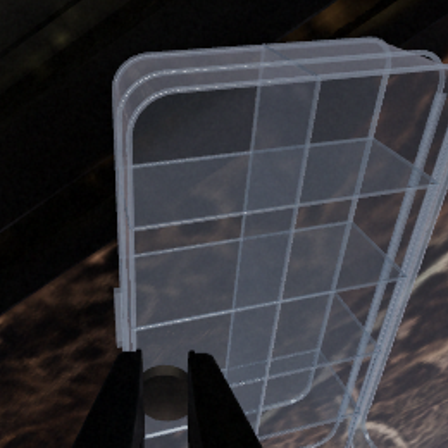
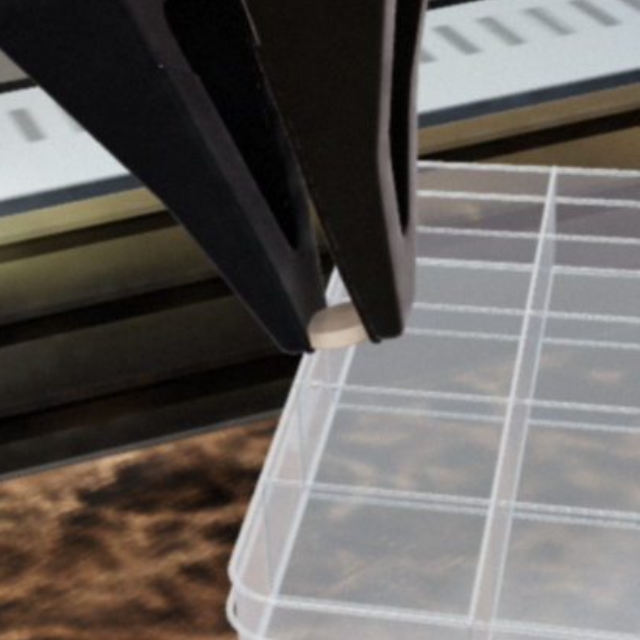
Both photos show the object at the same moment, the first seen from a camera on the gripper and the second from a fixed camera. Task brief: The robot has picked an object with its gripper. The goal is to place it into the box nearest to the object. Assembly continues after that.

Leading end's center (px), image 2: (347, 339)
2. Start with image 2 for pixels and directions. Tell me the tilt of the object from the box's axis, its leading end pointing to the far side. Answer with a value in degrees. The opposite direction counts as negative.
-11.6
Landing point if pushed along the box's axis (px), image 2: (348, 352)
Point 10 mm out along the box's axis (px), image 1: (222, 402)
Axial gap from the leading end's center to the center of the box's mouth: 2.2 mm
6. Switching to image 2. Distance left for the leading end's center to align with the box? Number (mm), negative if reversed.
-9.7
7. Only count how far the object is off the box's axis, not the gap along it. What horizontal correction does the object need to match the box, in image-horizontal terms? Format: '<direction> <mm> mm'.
right 9.7 mm
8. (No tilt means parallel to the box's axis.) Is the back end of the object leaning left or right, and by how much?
Left, 13.3°
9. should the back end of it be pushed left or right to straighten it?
right
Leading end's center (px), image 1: (165, 383)
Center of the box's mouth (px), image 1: (205, 356)
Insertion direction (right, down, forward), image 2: [0.10, 0.89, 0.45]
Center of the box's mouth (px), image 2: (414, 347)
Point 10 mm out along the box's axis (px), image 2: (413, 288)
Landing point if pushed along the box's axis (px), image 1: (163, 373)
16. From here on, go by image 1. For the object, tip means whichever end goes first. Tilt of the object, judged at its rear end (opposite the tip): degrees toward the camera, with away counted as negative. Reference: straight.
12.4°
